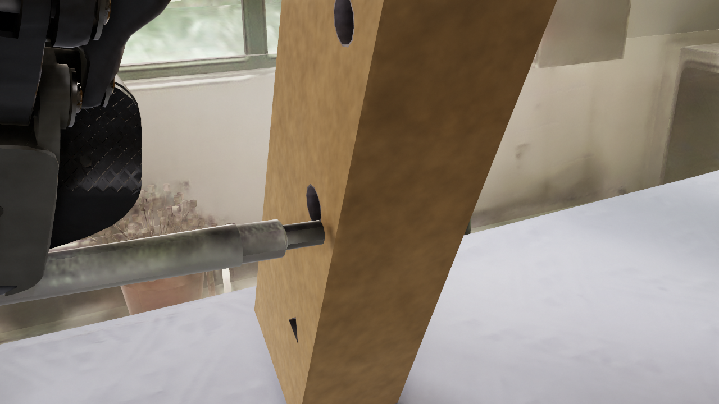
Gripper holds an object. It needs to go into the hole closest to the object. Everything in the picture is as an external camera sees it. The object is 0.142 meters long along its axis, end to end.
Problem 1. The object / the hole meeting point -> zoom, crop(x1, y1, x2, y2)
crop(200, 140, 390, 330)
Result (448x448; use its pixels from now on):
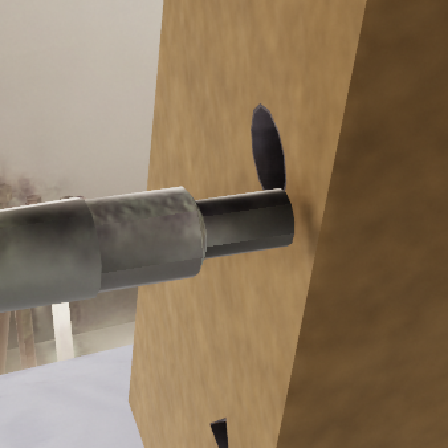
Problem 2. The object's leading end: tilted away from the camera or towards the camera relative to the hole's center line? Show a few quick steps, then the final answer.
If it were straight, the object would be seen about 72° from end-on
It's seen about 70° from end-on
Its back end leans 72 - 70 = 2° towards the camera, so its leading end points away from the camera
Answer: Away
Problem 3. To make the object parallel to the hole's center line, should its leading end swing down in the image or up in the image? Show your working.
Leading end at (283, 217)
20 mm back along its center line: (93, 245)
If it were straight, that would be at (92, 254)
The difference has a component of 8.2 px up in the image
At about 10.23 px/mm, that's 8.2 / 10.23 = 0.8 mm
Its back end leans asin(0.8 / 20) = 2° that way, so its leading end points down in the image
Answer: Up
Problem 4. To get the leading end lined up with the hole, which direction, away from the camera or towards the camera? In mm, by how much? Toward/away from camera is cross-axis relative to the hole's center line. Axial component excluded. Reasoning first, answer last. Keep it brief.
Leading end at (283, 217), hole at (268, 155)
Gap along the axis ≈ 1.9 mm
Pushed straight in, it lands at (301, 213)
Its miss has a component of 21.6 px towards the camera
Scale that way ≈ 2.92 px/mm
Offset = 21.6 / 2.92 = 7.4 mm
Answer: Away, 7.4 mm
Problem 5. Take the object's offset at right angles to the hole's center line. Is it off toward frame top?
No
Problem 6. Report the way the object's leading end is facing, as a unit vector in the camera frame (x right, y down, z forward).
[0.91, -0.12, 0.40]
